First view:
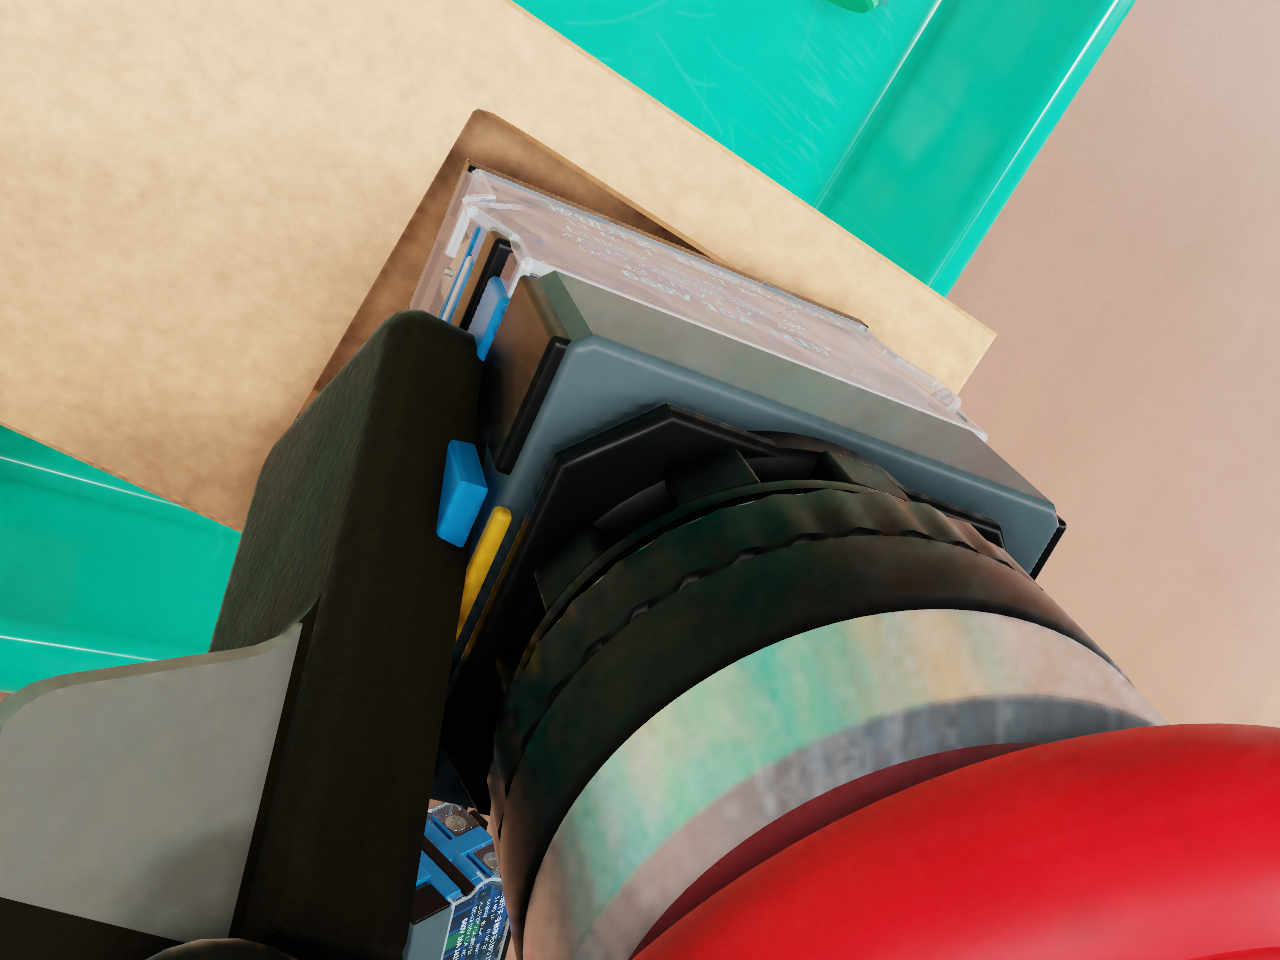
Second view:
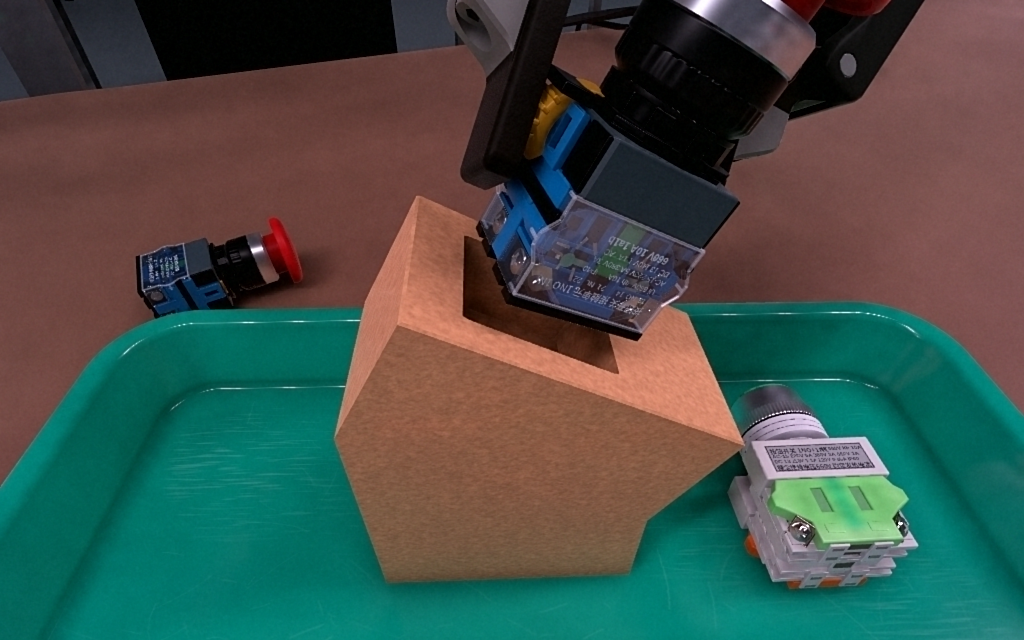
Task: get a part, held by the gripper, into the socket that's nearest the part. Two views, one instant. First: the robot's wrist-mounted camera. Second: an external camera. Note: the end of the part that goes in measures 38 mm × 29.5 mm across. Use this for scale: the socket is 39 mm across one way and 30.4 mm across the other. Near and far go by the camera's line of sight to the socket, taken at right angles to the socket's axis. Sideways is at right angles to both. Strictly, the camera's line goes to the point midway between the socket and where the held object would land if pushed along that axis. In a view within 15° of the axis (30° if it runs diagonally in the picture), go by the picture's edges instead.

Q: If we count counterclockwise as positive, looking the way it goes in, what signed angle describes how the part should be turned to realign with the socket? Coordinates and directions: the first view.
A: -10°
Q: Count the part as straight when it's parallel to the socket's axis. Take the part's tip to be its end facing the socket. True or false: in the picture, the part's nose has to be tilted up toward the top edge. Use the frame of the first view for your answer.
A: False
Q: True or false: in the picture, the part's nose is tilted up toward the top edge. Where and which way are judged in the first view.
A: True
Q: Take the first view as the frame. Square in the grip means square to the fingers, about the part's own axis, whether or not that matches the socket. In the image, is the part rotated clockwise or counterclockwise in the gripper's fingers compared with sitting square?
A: counterclockwise
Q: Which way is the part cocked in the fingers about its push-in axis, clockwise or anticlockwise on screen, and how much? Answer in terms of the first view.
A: anticlockwise, 8°
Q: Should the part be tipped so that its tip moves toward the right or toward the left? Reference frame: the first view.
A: Its tip should move toward the left.
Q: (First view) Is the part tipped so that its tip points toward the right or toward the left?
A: Its tip points toward the right.
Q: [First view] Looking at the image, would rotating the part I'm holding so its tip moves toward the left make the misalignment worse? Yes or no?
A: No
